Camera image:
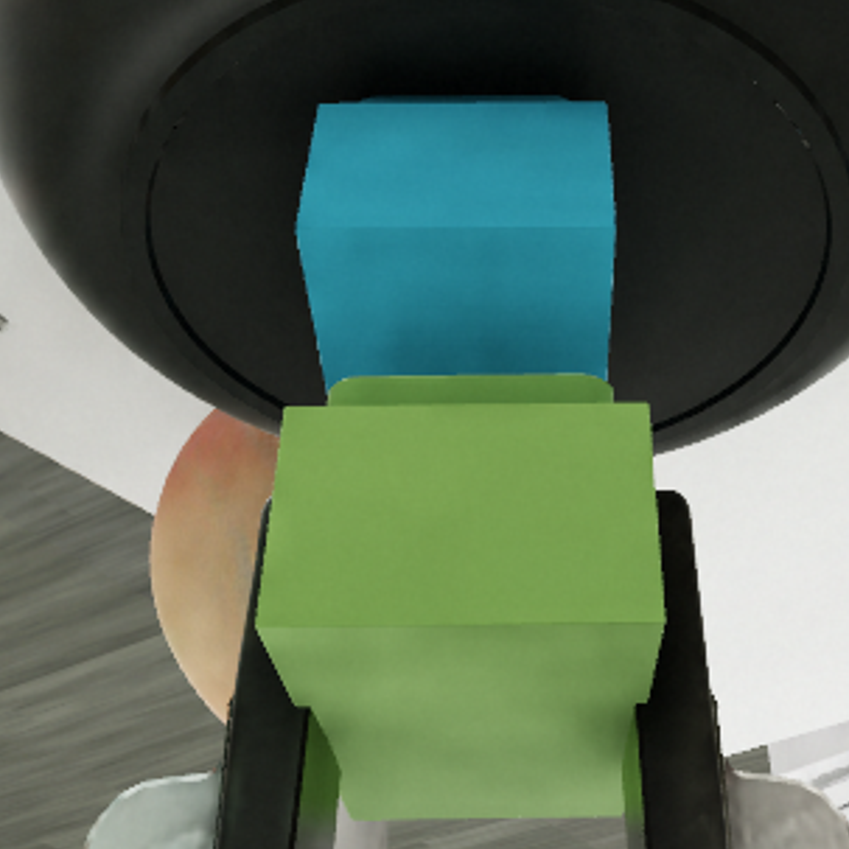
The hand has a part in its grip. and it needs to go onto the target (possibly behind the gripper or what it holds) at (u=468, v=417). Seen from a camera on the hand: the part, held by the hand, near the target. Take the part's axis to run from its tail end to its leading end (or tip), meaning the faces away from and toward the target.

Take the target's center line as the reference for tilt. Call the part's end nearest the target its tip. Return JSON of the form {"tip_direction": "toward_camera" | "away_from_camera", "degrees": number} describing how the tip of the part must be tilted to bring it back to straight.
{"tip_direction": "away_from_camera", "degrees": 7}

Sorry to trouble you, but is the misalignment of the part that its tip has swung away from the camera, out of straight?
No

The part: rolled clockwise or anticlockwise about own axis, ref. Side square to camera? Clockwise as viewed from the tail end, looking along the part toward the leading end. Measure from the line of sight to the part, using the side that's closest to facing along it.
Anticlockwise

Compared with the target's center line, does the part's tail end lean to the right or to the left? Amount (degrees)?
1° right
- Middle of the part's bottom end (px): x=481, y=508
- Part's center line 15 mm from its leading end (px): x=478, y=648
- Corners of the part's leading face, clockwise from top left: x=324, y=374, x=614, y=371, x=593, y=605, x=385, y=607
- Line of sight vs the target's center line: 55°
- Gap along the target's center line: 12.3 mm
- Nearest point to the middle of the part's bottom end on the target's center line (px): x=465, y=511
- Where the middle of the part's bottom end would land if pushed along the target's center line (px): x=484, y=415
